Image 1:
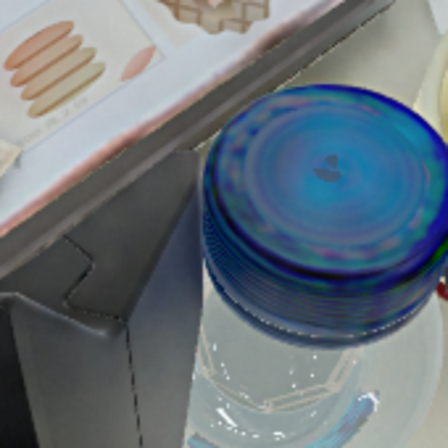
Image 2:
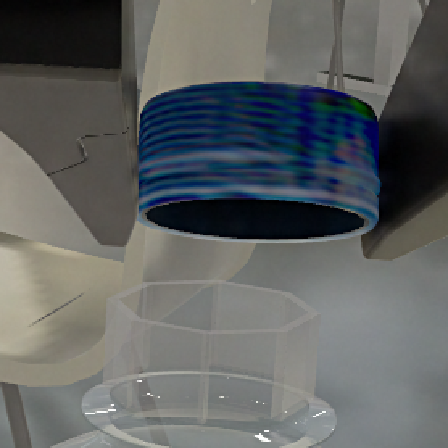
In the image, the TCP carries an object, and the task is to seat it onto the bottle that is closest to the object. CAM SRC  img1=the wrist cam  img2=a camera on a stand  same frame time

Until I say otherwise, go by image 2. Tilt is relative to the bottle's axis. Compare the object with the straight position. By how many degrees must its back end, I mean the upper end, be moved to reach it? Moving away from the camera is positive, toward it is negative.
-23°
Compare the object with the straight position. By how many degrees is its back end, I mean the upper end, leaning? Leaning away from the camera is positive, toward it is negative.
+23°
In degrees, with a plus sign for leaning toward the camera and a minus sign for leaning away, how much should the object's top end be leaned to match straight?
+23°
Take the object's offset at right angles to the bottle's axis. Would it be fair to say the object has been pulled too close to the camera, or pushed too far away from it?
pushed
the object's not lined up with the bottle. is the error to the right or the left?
to the right
